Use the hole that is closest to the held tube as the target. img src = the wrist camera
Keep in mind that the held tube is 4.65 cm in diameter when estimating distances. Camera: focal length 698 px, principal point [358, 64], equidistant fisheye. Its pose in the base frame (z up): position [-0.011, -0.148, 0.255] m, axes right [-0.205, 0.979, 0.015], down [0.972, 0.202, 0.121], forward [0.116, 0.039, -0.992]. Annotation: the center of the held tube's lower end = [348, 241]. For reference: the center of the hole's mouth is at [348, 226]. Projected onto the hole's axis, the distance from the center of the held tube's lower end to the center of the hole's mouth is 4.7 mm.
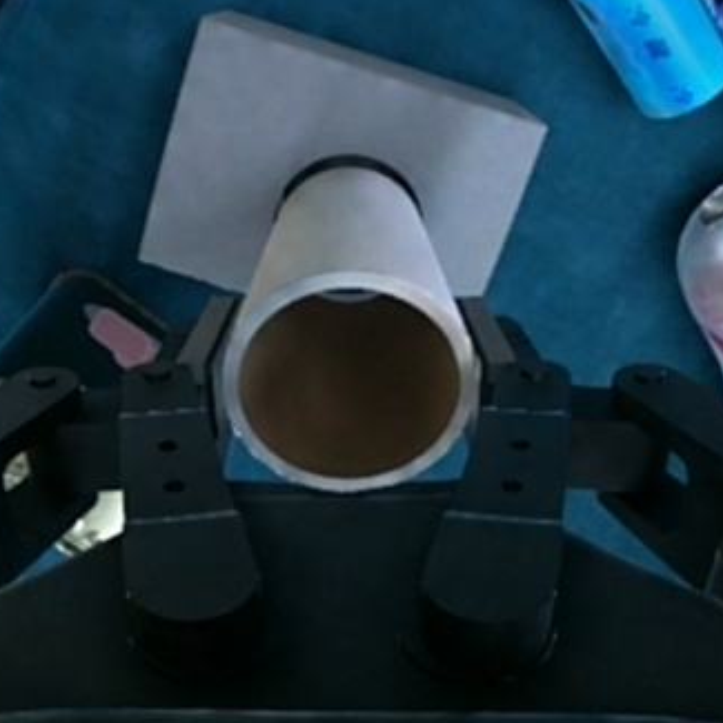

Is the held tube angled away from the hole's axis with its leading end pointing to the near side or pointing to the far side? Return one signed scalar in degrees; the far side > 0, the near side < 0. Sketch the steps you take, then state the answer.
Leading end at [348, 241]
50 mm back along its center line: [348, 299]
If it were straight, that would be at [348, 315]
The difference has a component of 16.3 px to the near side
At about 3.64 px/mm, that's 16.3 / 3.64 = 4.5 mm
Its rear end leans asin(4.5 / 50) = 5° that way, so its leading end points to the far side
Answer: 5
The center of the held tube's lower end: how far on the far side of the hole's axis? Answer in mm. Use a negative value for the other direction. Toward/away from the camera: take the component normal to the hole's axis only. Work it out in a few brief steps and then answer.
Leading end at [348, 241], hole at [348, 226]
Gap along the axis ≈ 4.7 mm
Pushed straight in, it lands at [348, 236]
Its miss has a component of 9.2 px to the far side
Scale that way ≈ 2.95 px/mm
Offset = 9.2 / 2.95 = 3.1 mm
Answer: 3.1
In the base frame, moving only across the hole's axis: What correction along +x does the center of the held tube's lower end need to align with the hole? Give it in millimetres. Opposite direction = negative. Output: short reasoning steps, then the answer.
Move right ≈ -0.1 mm, along [-0.20, 0.98, 0.00]
Move to the far side ≈ -3.1 mm, along [0.98, 0.20, 0.00]
x: -0.1 × -0.2 + -3.1 × 0.98 = -3.0 mm
Answer: -3.0
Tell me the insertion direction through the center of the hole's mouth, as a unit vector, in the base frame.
[0.00, 0.00, -1.00]
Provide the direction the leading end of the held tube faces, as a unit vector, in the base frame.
[0.09, 0.02, -1.00]
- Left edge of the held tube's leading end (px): [273, 240]
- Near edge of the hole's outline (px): [347, 153]
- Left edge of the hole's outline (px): [272, 226]
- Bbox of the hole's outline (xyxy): [273, 154, 422, 294]
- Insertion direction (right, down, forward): [-0.01, -0.12, 0.99]
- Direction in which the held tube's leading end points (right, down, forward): [-0.01, -0.03, 1.00]
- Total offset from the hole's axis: 3.1 mm
